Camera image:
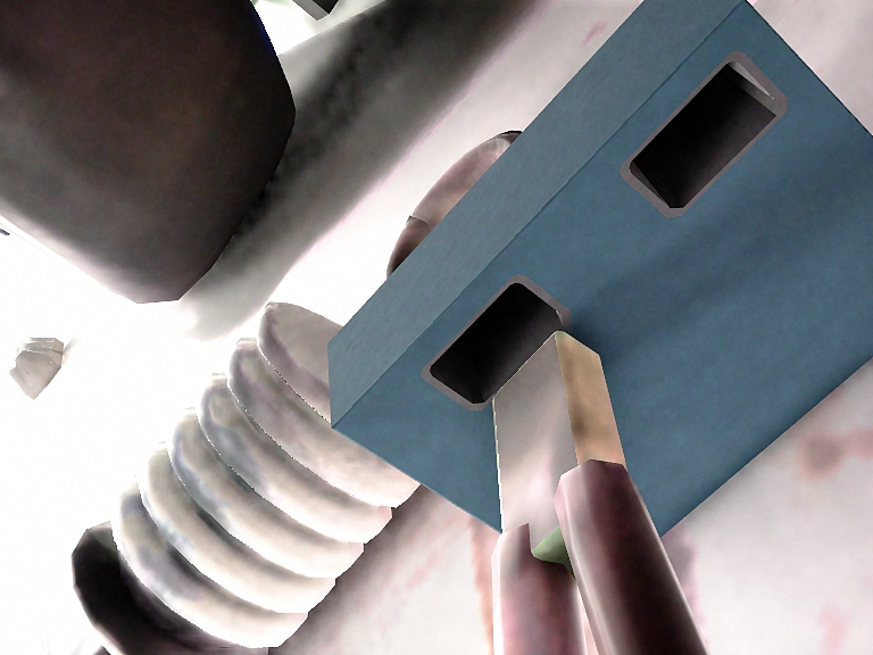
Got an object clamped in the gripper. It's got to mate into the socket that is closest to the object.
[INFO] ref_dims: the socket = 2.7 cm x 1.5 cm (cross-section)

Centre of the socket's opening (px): x=496, y=345
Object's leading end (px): x=542, y=376
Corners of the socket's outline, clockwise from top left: x=515, y=279, x=568, y=320, x=478, y=408, x=425, y=371
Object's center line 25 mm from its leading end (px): x=561, y=447
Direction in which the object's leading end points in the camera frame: [-0.04, -0.47, 0.88]
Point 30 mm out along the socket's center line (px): x=525, y=433
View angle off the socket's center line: 33 degrees
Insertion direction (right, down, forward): [-0.12, -0.50, 0.86]
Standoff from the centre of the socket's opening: 2.7 mm
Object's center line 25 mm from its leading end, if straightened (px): x=570, y=450
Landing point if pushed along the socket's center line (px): x=539, y=369
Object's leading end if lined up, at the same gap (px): x=499, y=352
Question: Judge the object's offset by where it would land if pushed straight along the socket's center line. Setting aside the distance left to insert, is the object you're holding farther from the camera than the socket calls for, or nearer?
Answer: Farther
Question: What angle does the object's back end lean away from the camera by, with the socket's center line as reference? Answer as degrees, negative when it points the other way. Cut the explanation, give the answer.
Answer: -3
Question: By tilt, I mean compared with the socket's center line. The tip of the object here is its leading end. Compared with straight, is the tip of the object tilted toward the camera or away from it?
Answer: The tip is tilted 3° away from the camera.
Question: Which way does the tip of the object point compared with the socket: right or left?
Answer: Right
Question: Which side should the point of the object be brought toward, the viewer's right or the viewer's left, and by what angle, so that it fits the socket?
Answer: The viewer's left, 3°
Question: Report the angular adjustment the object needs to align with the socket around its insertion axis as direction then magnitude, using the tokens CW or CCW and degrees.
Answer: CW 5
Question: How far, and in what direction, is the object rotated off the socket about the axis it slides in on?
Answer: 5 degrees counterclockwise
